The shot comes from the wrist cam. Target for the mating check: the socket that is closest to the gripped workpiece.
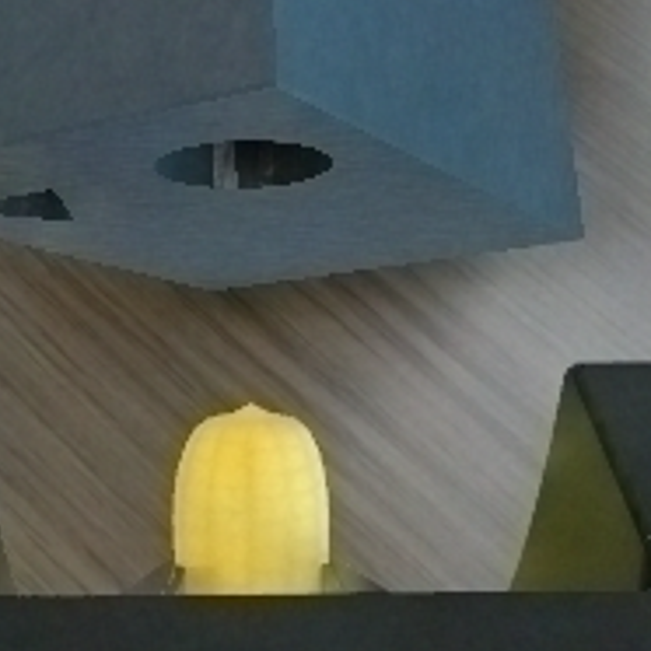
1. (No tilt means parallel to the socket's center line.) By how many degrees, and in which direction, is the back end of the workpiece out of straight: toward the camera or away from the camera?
12°, away from the camera

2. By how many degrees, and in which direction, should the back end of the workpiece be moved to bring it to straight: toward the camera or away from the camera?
12°, toward the camera

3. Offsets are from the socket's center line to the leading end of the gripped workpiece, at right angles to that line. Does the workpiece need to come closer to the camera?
Yes.

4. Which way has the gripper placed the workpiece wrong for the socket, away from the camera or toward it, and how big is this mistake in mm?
Away from the camera, 2.8 mm.

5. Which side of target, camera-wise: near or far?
Far.
